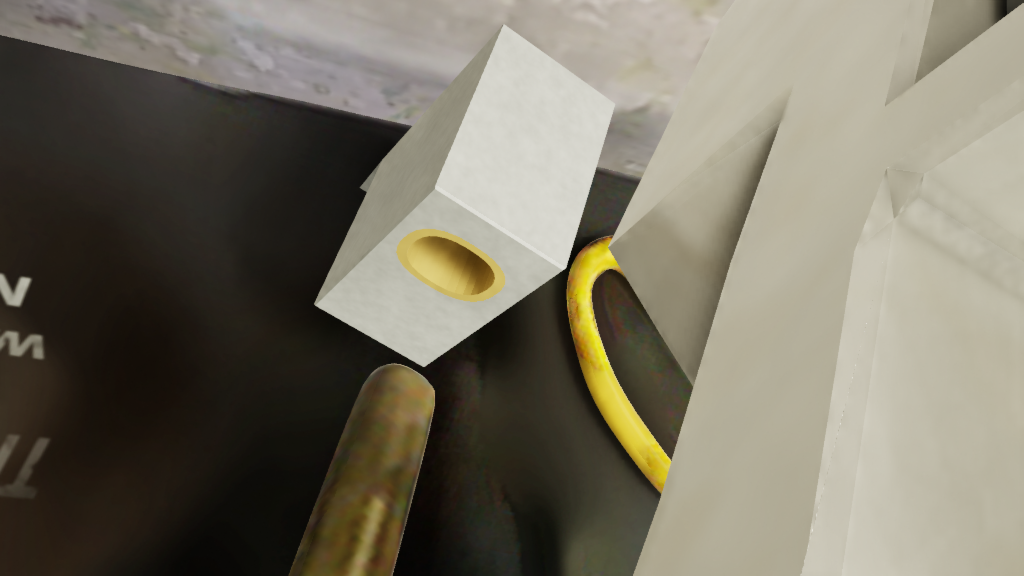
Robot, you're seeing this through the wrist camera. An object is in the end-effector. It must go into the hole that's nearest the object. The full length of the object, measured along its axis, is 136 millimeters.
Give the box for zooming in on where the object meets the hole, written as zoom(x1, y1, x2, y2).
zoom(100, 36, 640, 576)
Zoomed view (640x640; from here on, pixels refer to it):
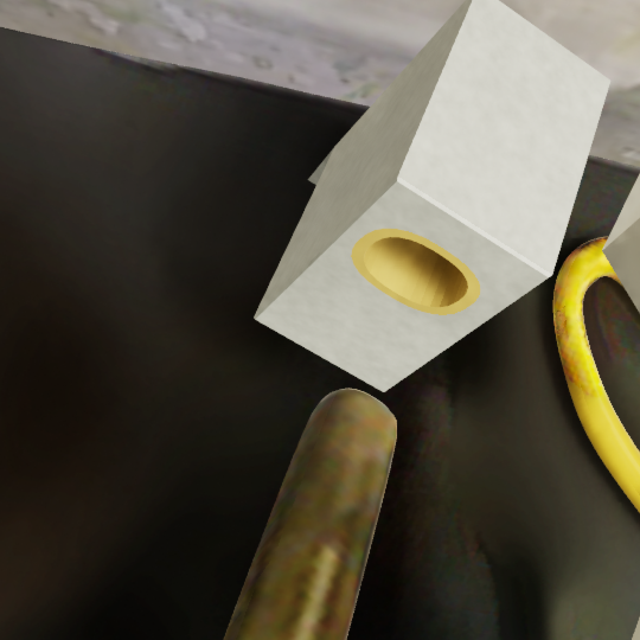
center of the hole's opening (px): (415, 273)
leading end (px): (359, 410)
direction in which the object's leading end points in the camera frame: [0.15, -0.64, 0.75]
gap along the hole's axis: 26.7 mm
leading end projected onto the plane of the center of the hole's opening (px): (415, 265)
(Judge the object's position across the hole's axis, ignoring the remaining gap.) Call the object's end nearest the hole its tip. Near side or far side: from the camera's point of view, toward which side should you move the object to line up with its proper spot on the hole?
Far side
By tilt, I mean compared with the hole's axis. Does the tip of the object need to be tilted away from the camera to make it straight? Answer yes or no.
no
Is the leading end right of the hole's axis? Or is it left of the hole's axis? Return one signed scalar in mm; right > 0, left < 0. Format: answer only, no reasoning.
-0.5
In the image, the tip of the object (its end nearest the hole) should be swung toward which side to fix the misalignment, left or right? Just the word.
right
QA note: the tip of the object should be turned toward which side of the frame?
Right
